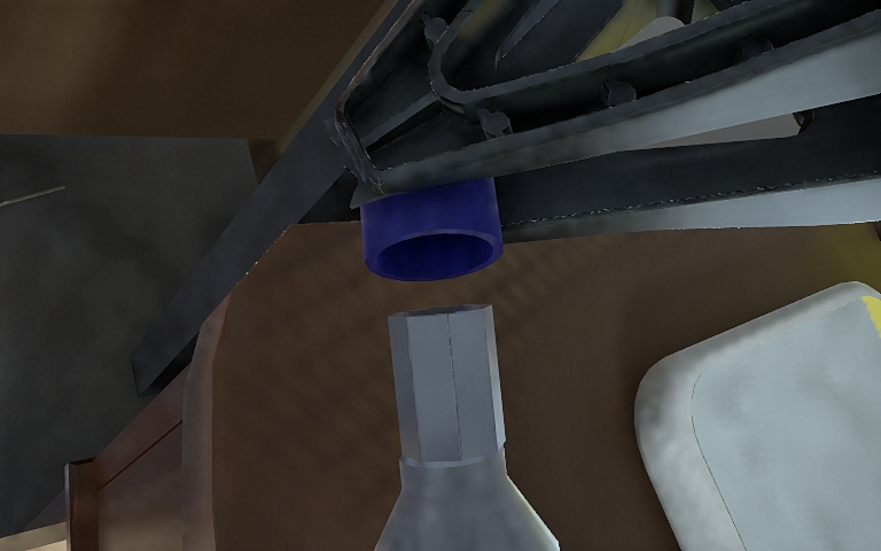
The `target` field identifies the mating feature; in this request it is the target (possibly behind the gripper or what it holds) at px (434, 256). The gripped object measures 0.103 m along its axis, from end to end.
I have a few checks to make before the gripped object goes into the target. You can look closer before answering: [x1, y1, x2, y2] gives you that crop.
[220, 60, 710, 550]
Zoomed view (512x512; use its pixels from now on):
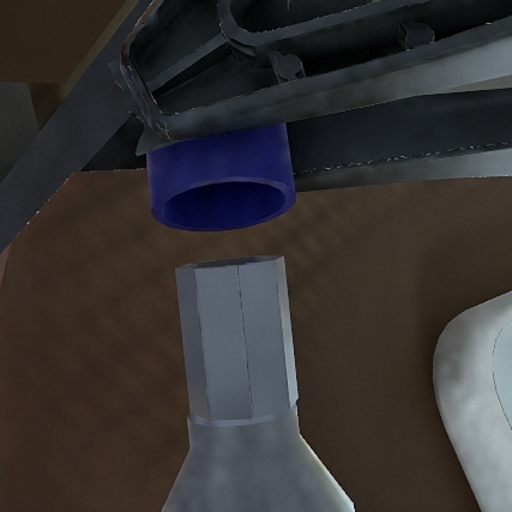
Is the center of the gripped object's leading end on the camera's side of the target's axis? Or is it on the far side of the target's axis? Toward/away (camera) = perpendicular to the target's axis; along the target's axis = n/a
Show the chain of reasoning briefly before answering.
Leading end at [229, 261], target at [224, 205]
Gap along the axis ≈ 5.8 mm
Pushed straight in, it lands at [225, 218]
Its miss has a component of 12.8 px away from the camera
Scale that way ≈ 2.81 px/mm
Offset = 12.8 / 2.81 = 4.6 mm
=> Far side
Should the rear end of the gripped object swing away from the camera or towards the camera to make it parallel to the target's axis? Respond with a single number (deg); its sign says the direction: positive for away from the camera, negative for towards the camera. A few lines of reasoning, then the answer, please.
If it were straight, the gripped object would be seen about 73° from end-on
It's seen about 95° from end-on
Its rear end leans 95 - 73 = 22° away from the camera, so its leading end points towards the camera
=> -22
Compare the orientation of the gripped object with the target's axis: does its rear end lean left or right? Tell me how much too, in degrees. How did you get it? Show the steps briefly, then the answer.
Leading end at [229, 261]
20 mm back along its center line: [246, 418]
If it were straight, that would be at [246, 423]
The difference has a component of 0.2 px right
At about 8.2 px/mm, that's 0.2 / 8.2 = 0.0 mm
Its rear end leans asin(0.0 / 20) = 0° that way
=> 0 deg
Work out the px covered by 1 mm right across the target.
8.1
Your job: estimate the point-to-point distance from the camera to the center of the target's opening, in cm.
10.1 cm
